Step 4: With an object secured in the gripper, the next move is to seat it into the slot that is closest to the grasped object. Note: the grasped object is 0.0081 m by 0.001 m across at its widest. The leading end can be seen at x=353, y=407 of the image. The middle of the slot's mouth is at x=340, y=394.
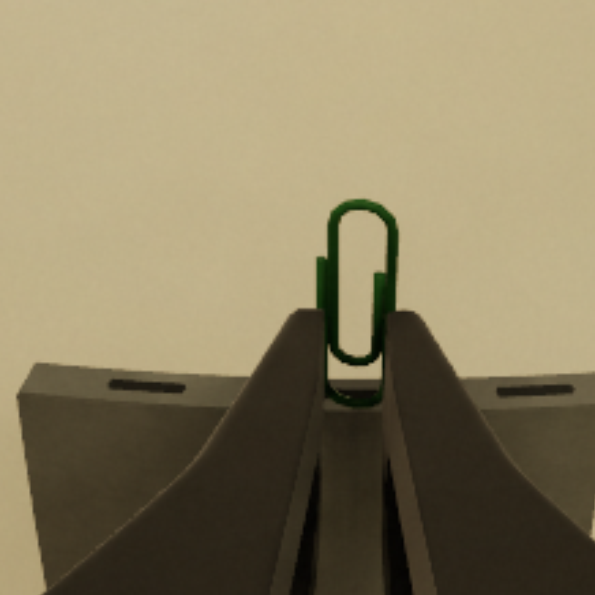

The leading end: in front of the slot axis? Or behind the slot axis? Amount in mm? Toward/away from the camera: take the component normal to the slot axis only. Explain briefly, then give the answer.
Leading end at x=353, y=407, slot at x=340, y=394
Gap along the axis ≈ 2.4 mm
Pushed straight in, it lands at x=353, y=425
Its miss has a component of 31.1 px toward the viewer
Scale that way ≈ 4.7 px/mm
Offset = 31.1 / 4.7 = 6.6 mm
Final answer: in front, 6.6 mm

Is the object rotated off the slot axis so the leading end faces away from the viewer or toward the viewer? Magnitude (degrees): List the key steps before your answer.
If it were straight, the object would be seen about 57° from end-on
It's seen about 42° from end-on
Its rear end leans 57 - 42 = 15° toward the viewer, so its leading end points away from the viewer
Final answer: away, 15°

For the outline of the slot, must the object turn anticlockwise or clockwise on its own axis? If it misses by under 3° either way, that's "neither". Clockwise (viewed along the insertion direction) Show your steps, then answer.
Across its leading end, its midline runs from x=327, y=403 to x=380, y=411
Matched to the slot, that would run from x=326, y=407 to x=380, y=407
So it's rolled about 11° clockwise
Final answer: anticlockwise

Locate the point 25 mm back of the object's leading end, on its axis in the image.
x=356, y=233

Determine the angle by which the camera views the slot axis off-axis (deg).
58°

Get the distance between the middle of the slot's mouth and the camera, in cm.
12.8 cm

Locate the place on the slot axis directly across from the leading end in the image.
x=340, y=376
